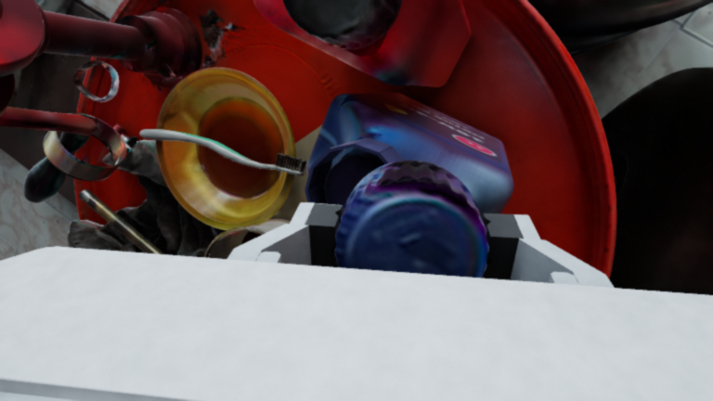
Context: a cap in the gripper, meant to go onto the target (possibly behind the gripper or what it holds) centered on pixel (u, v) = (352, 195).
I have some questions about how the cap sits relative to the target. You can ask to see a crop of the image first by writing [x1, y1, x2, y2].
[260, 0, 650, 390]
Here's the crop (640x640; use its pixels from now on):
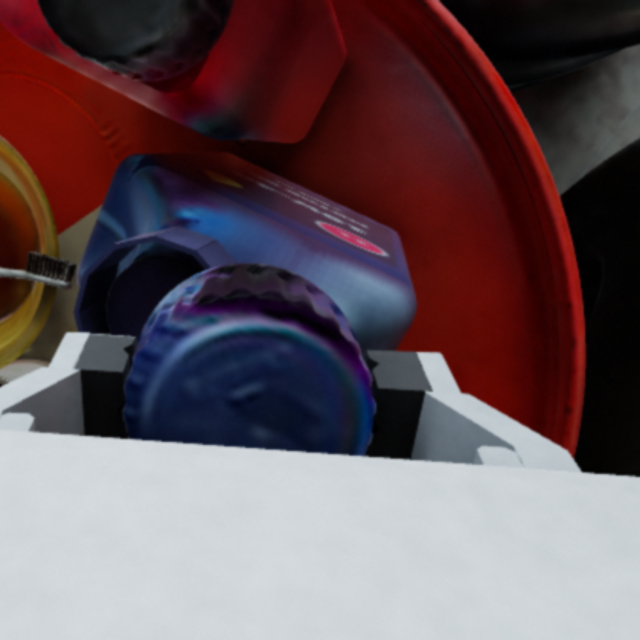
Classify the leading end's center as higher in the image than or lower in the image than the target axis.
lower
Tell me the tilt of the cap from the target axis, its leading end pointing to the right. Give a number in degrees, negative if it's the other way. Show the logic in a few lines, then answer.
Leading end at [245, 374]
20 mm back along its center line: [246, 405]
If it were straight, that would be at [226, 405]
The difference has a component of 19.2 px to the right
At about 5.25 px/mm, that's 19.2 / 5.25 = 3.7 mm
Its rear end leans asin(3.7 / 20) = 11° that way, so its leading end points to the left
Answer: -11
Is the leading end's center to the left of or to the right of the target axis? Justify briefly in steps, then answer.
Leading end at [245, 374], target at [151, 320]
Gap along the axis ≈ 18.9 mm
Pushed straight on, it lands at [259, 350]
Its miss has a component of 108.6 px to the right
Scale that way ≈ 3.95 px/mm
Offset = 108.6 / 3.95 = 27.5 mm
Answer: right
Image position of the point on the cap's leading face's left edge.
[135, 369]
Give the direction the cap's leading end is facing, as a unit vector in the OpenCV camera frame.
[0.12, -0.23, 0.97]
